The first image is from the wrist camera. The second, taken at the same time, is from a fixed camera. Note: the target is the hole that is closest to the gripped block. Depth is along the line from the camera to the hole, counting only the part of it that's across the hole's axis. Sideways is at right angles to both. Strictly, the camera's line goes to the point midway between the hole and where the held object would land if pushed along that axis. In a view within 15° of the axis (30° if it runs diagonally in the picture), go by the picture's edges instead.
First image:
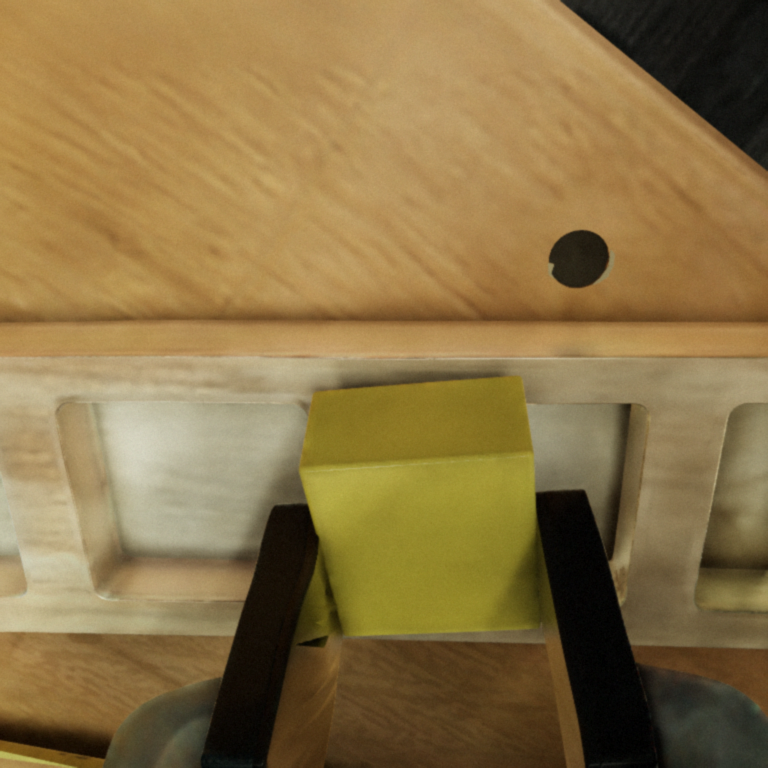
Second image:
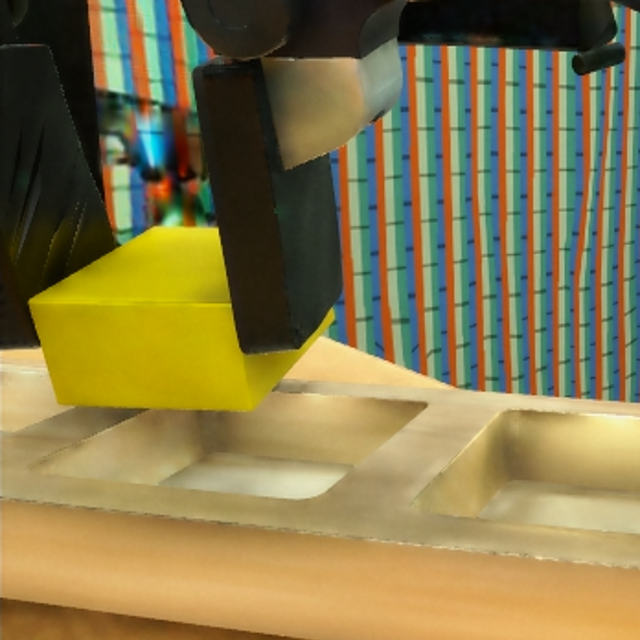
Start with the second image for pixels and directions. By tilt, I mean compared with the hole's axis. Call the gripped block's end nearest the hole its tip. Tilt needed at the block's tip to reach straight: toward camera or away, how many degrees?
Toward, 9°
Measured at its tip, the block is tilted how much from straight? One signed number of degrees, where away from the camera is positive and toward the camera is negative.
+9°
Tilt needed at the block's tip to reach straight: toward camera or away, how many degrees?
Toward, 9°
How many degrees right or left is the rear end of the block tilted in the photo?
6° left.
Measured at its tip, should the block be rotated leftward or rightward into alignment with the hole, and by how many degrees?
Leftward, 6°
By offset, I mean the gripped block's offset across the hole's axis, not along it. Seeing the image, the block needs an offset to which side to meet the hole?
The right
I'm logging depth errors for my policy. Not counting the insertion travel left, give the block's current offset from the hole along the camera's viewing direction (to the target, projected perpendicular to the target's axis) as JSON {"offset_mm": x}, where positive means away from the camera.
{"offset_mm": 16}
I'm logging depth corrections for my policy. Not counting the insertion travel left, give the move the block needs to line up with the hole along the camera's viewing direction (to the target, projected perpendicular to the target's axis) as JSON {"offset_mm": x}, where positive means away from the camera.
{"offset_mm": -16}
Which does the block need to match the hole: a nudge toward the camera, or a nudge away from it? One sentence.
It needs a nudge toward the camera.
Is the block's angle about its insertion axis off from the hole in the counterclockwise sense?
Yes.
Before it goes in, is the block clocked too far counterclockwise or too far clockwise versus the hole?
counterclockwise
